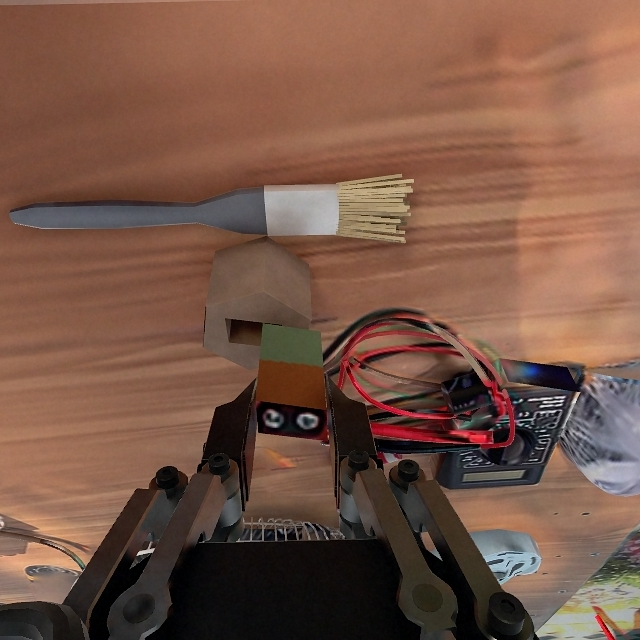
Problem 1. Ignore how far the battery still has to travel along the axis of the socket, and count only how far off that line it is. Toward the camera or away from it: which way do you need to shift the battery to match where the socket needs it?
Away
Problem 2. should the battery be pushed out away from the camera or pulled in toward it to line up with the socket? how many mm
pushed out away from the camera, 9.1 mm
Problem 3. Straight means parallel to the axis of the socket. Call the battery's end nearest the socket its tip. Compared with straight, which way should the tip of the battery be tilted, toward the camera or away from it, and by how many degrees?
Toward the camera, 10.6°
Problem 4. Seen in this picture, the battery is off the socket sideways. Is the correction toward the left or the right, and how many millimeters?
Toward the left, 17.2 mm
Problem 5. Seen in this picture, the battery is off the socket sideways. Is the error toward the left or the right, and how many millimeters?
Toward the right, 17.2 mm
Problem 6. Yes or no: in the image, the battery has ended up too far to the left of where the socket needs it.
No
